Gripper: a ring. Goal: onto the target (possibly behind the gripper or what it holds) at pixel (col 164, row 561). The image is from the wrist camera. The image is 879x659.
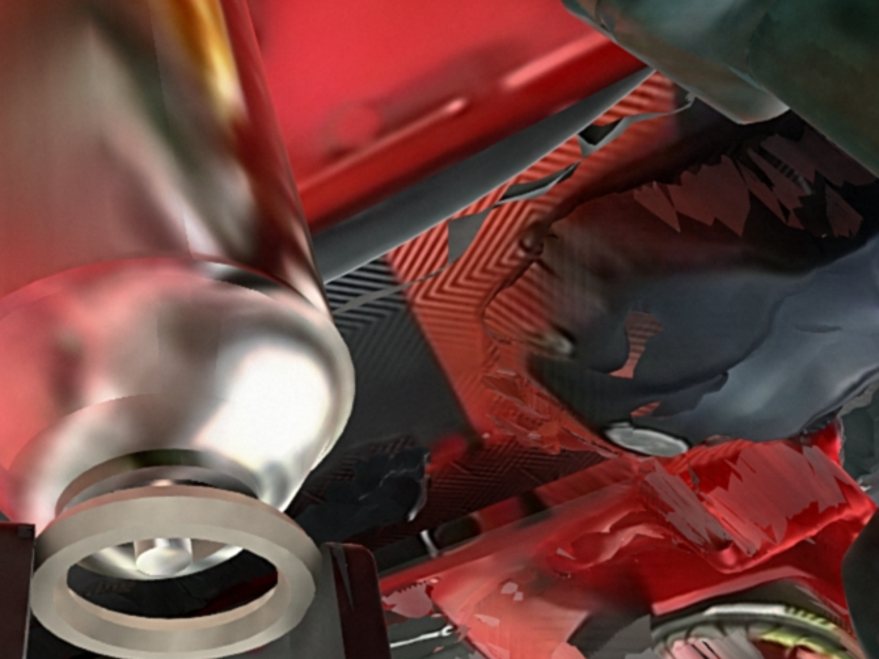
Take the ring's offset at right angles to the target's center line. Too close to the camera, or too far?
Too close.
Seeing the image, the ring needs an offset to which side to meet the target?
The left
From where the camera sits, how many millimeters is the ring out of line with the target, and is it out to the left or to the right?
1.1 mm, to the right
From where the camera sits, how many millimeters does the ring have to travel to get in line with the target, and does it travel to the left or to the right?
1.1 mm, to the left
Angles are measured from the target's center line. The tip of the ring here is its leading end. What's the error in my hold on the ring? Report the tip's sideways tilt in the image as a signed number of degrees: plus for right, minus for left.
6°
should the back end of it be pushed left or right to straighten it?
right
